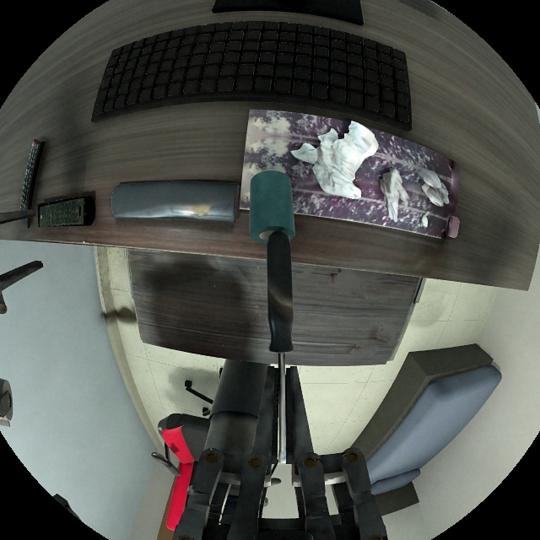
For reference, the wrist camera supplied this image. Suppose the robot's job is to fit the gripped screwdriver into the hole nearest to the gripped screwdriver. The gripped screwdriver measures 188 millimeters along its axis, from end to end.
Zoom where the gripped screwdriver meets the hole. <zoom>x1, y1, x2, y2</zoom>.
<zoom>200, 190, 340, 330</zoom>
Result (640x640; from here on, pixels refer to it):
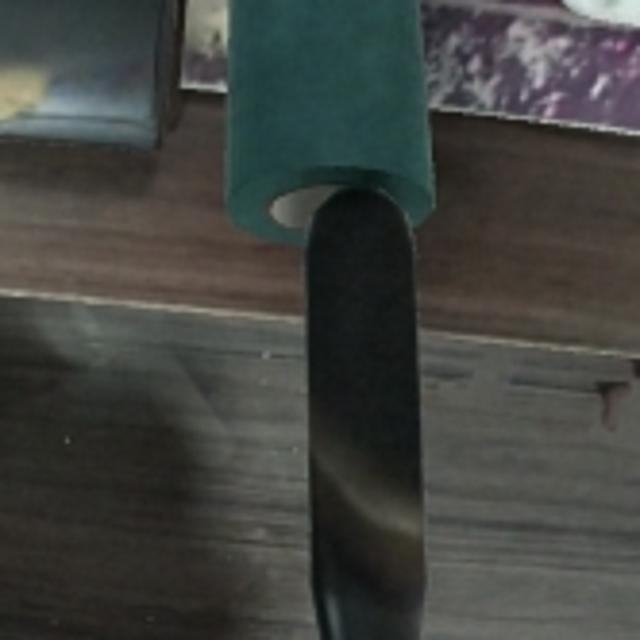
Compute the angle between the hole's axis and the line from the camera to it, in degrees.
67
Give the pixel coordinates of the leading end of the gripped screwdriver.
(357, 190)
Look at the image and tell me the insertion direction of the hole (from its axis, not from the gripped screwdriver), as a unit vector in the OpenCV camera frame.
[-0.02, -0.97, 0.24]
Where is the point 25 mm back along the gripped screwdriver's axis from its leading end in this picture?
(362, 336)
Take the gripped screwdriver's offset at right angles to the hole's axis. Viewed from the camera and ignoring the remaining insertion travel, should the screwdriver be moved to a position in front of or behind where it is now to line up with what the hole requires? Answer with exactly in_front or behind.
behind
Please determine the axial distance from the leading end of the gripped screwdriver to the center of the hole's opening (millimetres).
0.1
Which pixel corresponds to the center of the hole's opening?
(330, 210)
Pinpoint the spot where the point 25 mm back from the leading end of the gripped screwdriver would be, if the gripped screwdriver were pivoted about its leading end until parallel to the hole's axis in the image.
(363, 334)
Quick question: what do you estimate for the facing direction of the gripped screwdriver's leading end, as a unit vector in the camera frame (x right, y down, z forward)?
[-0.02, -0.98, 0.20]
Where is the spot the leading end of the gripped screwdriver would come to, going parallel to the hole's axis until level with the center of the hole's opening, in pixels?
(357, 190)
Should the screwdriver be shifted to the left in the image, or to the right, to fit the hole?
It should be shifted to the left.
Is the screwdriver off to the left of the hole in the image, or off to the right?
It's off to the right.
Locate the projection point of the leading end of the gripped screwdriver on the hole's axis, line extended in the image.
(330, 210)
